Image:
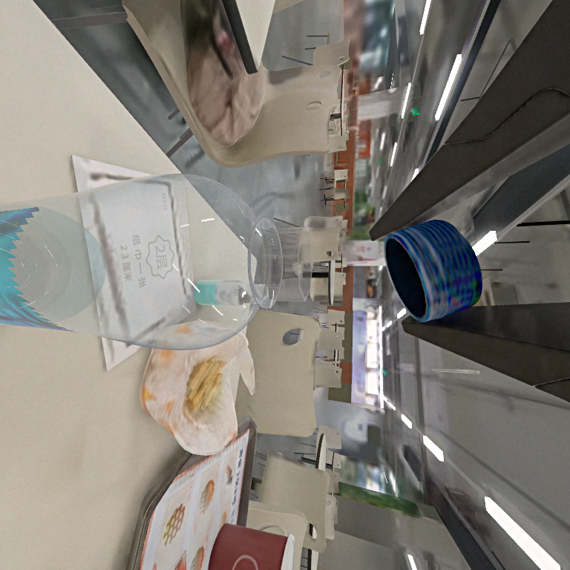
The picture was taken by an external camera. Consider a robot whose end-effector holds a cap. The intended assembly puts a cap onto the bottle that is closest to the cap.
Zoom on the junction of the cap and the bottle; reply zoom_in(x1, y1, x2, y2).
zoom_in(250, 160, 510, 420)
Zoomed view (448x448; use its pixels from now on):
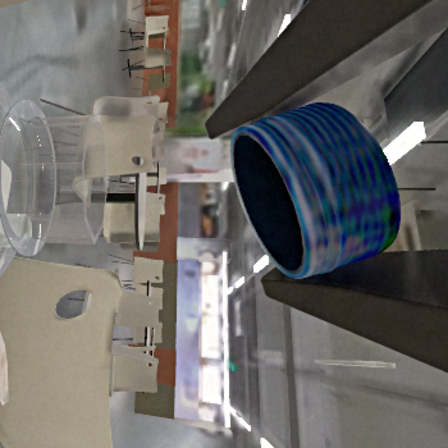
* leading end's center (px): (262, 203)
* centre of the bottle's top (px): (96, 179)
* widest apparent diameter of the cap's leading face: 163 px
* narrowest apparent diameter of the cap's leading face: 51 px
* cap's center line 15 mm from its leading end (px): (340, 178)
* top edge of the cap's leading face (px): (236, 128)
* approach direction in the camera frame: [-0.96, -0.02, 0.28]
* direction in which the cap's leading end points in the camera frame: [-0.93, 0.32, 0.19]
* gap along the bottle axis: 33 mm
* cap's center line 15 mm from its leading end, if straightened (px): (348, 203)
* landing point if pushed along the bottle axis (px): (102, 201)

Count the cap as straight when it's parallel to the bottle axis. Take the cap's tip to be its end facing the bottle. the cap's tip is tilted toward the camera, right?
yes

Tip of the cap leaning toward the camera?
Yes

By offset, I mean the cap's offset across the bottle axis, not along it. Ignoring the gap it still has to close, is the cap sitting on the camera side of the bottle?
No

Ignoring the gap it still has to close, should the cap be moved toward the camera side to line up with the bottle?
Yes

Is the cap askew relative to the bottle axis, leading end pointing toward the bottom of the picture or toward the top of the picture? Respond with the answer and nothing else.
down

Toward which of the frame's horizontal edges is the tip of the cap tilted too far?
Toward the bottom edge
